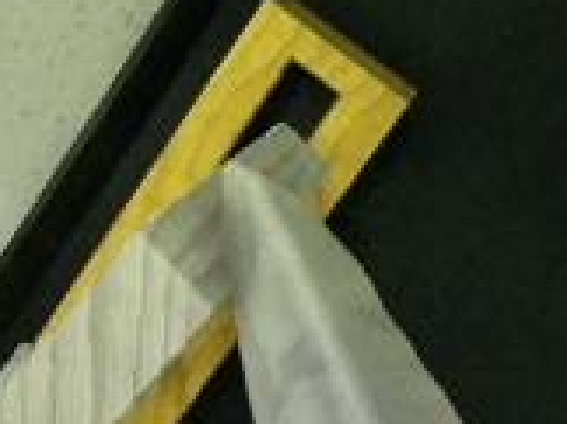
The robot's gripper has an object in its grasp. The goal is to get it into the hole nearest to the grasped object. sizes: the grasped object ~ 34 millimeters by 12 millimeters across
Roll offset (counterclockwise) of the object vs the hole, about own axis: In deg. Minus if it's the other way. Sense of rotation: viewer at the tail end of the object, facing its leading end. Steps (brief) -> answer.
Across its leading end, its midline runs from [225, 187] to [274, 235]
Matched to the hole, that would run from [224, 189] to [275, 233]
So it's rolled about 5° clockwise
=> -5

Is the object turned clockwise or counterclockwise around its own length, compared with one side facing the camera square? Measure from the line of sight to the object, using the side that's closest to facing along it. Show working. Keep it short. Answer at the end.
Across its leading end, its midline runs from [225, 187] to [274, 235]
Square to the camera, that would run from [227, 186] to [272, 237]
So it's rolled about 4° counterclockwise
=> Counterclockwise

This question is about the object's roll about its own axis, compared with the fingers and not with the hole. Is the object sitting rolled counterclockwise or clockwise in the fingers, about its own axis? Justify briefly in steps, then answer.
Across its leading end, its midline runs from [225, 187] to [274, 235]
Square in the fingers, that would run from [230, 183] to [269, 240]
So it's rolled about 12° counterclockwise
=> Counterclockwise

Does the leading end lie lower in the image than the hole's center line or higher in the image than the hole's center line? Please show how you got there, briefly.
Leading end at [249, 211], hole at [272, 138]
Gap along the axis ≈ 37.0 mm
Pushed straight in, it lands at [302, 159]
Its miss has a component of 18.3 px down in the image
Scale that way ≈ 4.38 px/mm
Offset = 18.3 / 4.38 = 4.2 mm
=> Lower

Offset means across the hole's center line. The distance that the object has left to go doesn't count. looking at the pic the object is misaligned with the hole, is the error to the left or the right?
to the right

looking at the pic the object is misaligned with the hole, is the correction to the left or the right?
to the left

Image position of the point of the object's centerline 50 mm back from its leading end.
[109, 352]

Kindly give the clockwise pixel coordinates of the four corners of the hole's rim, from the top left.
[290, 56], [341, 95], [253, 219], [206, 179]

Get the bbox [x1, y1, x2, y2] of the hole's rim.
[206, 56, 341, 219]

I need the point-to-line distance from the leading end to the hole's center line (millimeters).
8.3 mm
